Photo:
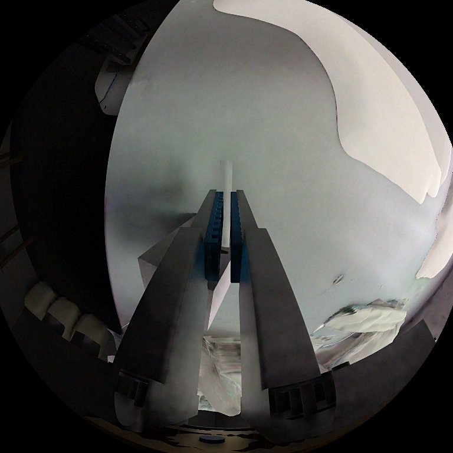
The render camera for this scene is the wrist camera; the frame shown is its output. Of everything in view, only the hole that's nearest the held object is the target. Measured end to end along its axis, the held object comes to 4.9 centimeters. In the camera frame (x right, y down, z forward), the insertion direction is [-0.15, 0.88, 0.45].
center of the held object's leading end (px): [225, 246]
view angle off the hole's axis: 54.4°
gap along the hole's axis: 2.6 mm
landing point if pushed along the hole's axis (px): [224, 250]
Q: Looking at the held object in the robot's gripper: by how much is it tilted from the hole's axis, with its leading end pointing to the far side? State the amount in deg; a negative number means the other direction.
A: -10.4
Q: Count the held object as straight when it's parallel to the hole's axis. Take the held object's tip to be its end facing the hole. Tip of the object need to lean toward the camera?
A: No
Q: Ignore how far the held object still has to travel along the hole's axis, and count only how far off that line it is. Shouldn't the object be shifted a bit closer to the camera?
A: Yes
